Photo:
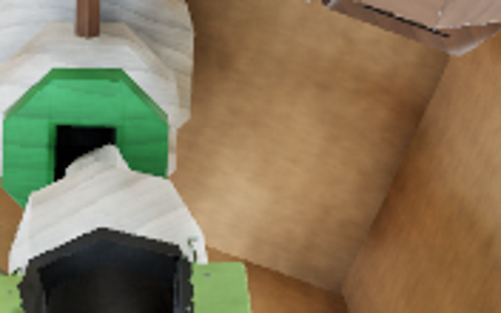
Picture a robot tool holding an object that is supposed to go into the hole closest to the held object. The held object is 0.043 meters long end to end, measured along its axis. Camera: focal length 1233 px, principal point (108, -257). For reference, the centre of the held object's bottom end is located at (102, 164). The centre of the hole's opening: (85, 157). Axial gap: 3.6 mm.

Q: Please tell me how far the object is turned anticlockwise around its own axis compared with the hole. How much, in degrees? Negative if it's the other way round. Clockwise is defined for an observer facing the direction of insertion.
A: 30
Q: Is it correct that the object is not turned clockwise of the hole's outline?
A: Yes
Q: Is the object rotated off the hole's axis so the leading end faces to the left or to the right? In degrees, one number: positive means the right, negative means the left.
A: 0
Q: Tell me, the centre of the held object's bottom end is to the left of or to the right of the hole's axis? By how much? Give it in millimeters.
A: 2.5 mm right
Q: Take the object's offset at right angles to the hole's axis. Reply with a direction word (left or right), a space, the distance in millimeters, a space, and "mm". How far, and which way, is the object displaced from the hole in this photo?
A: right 2.5 mm
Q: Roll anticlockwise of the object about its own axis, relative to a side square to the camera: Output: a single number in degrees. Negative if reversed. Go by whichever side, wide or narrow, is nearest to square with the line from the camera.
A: 25
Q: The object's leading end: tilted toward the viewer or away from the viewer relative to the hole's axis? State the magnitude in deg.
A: 9° toward
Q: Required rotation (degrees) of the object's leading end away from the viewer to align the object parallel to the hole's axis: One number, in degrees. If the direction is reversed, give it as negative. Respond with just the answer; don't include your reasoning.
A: 9
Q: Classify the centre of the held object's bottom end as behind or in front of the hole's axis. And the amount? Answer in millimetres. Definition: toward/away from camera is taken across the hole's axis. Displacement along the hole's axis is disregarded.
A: 0.8 mm in front
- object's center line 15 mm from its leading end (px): (106, 233)
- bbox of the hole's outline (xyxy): [49, 125, 120, 190]
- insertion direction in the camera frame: [-0.03, -0.16, 0.99]
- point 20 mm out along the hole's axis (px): (86, 230)
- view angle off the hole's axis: 28°
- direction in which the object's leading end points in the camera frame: [-0.04, -0.31, 0.95]
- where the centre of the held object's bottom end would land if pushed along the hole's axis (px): (101, 152)
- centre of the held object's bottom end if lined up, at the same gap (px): (85, 169)
